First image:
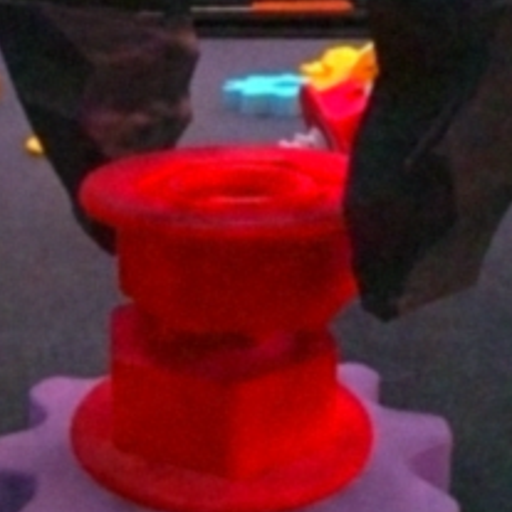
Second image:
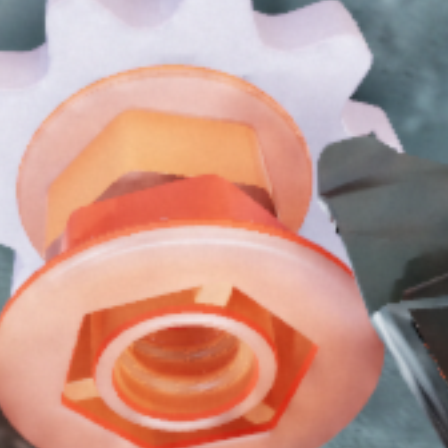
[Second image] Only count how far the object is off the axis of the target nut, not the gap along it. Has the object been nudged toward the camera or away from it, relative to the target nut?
Toward it

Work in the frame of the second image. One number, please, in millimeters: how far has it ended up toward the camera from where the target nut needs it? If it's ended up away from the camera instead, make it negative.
+2.4 mm

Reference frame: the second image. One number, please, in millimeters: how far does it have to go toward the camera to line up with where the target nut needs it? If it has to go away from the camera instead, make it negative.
-2.4 mm
